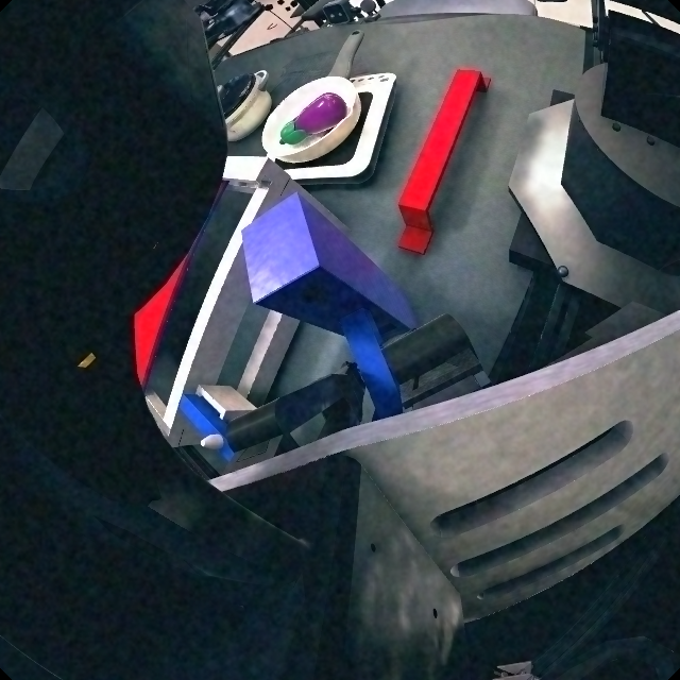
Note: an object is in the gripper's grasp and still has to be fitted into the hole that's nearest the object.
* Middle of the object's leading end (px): [354, 314]
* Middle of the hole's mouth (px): [355, 316]
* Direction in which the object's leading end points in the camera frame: [-0.38, -0.91, 0.16]
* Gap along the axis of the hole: 3.0 mm
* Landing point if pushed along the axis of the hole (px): [352, 309]
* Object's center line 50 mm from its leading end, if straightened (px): [384, 409]
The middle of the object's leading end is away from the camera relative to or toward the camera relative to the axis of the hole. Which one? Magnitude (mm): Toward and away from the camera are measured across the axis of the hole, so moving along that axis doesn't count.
Toward, 10.4 mm
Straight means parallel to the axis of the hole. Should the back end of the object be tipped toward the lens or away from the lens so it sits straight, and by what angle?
Toward the lens, 9°
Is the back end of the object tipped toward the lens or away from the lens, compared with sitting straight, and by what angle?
Away from the lens, 9°
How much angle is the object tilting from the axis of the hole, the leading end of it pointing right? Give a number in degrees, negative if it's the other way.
-5
